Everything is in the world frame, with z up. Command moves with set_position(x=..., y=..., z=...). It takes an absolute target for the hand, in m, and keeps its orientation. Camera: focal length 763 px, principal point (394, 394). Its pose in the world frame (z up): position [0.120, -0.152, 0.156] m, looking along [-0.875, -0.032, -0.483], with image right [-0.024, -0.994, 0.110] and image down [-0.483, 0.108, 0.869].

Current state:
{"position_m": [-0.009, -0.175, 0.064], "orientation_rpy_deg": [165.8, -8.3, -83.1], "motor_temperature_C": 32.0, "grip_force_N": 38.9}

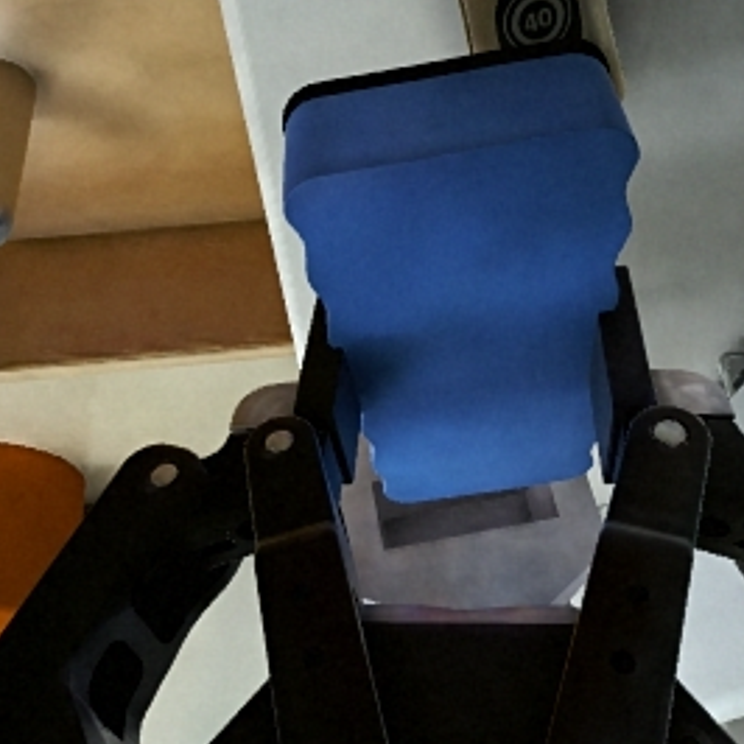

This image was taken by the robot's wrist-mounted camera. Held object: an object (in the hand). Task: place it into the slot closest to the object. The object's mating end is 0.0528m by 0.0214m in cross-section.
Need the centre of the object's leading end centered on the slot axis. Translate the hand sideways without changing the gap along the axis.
set_position(x=-0.009, y=-0.172, z=0.062)

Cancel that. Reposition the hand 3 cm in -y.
set_position(x=-0.009, y=-0.205, z=0.064)
